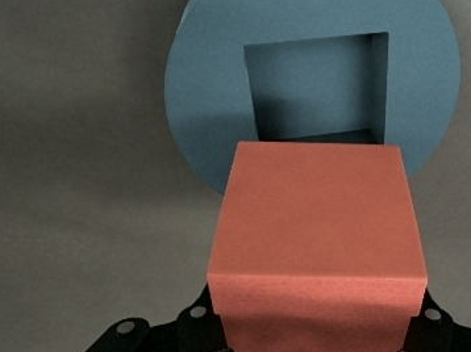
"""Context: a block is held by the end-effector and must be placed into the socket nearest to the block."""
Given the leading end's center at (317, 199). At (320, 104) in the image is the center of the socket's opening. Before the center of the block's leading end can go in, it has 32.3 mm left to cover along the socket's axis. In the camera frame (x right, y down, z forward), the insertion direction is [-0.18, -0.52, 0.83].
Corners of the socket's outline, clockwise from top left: (241, 45), (389, 31), (384, 152), (259, 169)
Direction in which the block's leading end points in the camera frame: [0.00, -0.62, 0.79]
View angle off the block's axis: 45°
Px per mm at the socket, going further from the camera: 2.0
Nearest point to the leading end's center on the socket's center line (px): (334, 140)
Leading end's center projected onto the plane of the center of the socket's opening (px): (306, 158)

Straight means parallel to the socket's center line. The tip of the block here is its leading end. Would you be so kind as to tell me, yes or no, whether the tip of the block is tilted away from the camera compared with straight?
No

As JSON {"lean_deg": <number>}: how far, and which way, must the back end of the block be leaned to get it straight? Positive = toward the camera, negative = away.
{"lean_deg": 3}

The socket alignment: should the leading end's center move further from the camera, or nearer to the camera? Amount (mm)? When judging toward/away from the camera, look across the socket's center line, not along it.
Nearer, 25 mm

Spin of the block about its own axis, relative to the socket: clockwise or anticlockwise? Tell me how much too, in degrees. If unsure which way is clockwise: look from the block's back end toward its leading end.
Clockwise, 3°

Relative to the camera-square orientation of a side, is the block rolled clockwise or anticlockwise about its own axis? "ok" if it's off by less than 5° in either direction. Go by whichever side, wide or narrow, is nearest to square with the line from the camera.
ok

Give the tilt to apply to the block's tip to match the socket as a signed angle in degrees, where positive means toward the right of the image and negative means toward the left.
-12°
